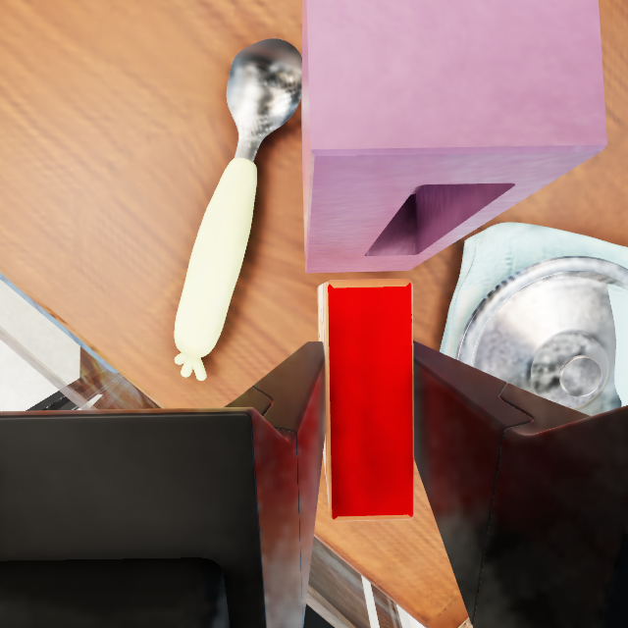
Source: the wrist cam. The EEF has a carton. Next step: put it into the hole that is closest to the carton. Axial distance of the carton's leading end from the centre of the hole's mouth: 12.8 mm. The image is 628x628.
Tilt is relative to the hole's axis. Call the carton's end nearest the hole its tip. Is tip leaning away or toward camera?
toward
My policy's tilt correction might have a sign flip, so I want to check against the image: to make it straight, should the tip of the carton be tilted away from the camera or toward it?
The tip should be tilted away from the camera.
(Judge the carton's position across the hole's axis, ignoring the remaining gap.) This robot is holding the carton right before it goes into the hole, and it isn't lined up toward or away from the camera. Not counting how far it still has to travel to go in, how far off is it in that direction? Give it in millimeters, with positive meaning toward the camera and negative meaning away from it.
-1.7 mm
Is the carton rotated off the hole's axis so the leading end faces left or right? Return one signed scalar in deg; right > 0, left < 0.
1
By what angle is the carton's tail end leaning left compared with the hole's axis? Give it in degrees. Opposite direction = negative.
1
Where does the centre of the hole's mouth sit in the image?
(417, 230)
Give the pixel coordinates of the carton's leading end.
(351, 282)
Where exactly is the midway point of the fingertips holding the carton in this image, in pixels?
(353, 362)
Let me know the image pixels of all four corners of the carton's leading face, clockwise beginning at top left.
(317, 285), (325, 279), (414, 278), (366, 284)
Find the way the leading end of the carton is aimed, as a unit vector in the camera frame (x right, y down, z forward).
[-0.02, -1.00, -0.05]
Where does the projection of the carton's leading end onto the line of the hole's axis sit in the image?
(419, 278)
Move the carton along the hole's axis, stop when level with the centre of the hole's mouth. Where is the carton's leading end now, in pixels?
(350, 236)
